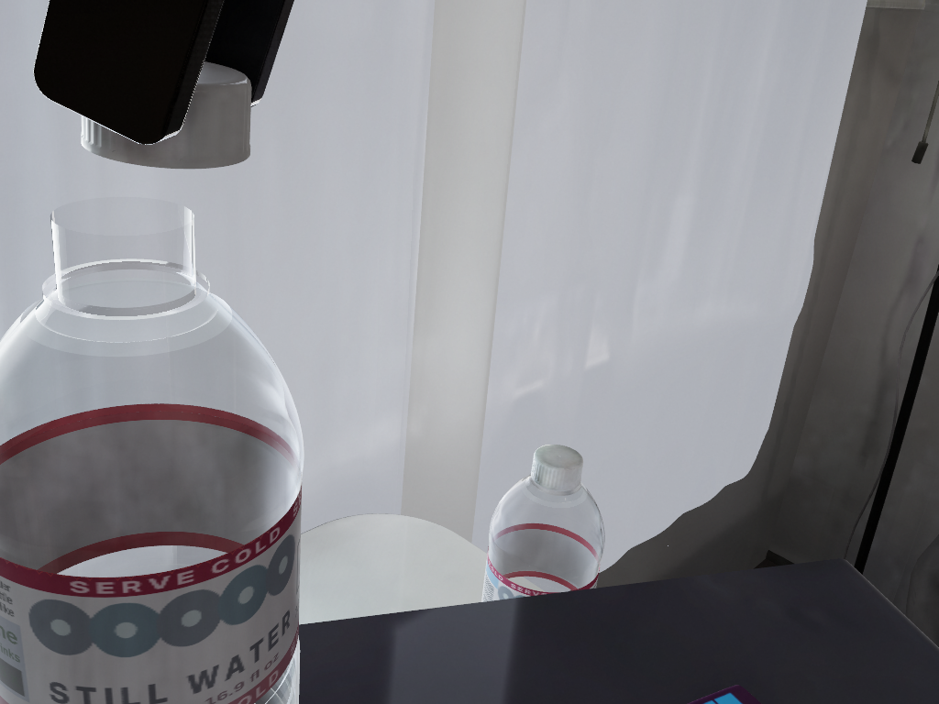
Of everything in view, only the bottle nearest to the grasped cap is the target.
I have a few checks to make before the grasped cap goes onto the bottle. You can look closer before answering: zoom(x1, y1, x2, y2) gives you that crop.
zoom(0, 0, 440, 440)
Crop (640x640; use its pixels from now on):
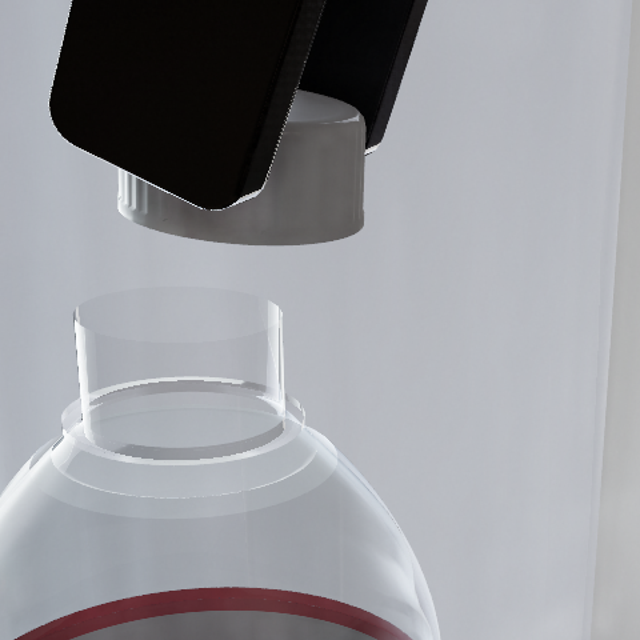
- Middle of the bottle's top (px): [185, 410]
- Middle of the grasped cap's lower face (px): [243, 212]
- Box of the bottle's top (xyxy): [61, 372, 304, 455]
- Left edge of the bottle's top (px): [59, 412]
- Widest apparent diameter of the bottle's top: 243 px
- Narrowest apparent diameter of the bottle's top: 82 px
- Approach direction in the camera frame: [-0.10, 0.91, 0.41]
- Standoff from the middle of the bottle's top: 25.8 mm
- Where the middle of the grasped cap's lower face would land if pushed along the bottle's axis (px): [250, 418]
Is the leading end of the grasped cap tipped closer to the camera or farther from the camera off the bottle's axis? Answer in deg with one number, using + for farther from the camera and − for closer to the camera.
1
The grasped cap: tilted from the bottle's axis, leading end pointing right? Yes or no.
No
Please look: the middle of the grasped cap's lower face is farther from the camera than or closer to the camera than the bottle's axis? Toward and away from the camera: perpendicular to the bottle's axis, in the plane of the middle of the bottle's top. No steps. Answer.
Closer
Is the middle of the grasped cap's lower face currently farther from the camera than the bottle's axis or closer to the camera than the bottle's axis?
Closer
